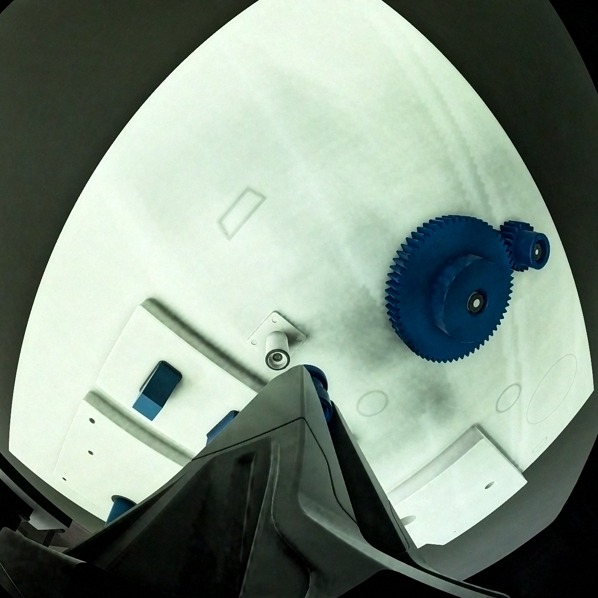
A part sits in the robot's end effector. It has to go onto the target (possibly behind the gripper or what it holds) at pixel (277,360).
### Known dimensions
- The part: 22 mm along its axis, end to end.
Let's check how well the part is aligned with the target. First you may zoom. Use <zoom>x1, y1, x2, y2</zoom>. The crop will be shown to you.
<zoom>230, 310, 360, 440</zoom>
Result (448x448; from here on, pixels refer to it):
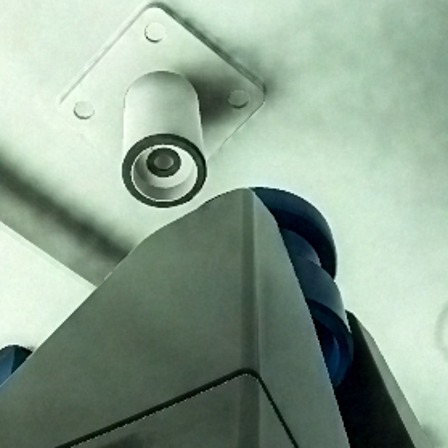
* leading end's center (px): (253, 251)
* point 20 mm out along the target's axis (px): (169, 296)
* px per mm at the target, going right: 10.2
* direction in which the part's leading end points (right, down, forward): [-0.07, -0.32, 0.94]
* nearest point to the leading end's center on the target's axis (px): (166, 226)
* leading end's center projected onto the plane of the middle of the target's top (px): (243, 197)
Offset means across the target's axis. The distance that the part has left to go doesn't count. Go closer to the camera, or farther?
Closer.
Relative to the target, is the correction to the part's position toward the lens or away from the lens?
Toward the lens
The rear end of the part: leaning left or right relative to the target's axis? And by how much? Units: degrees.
1° left
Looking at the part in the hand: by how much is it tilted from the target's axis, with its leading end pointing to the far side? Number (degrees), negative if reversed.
-1
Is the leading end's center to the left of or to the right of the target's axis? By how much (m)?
0.0076 m right
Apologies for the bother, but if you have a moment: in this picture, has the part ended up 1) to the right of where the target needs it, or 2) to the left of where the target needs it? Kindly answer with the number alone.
1
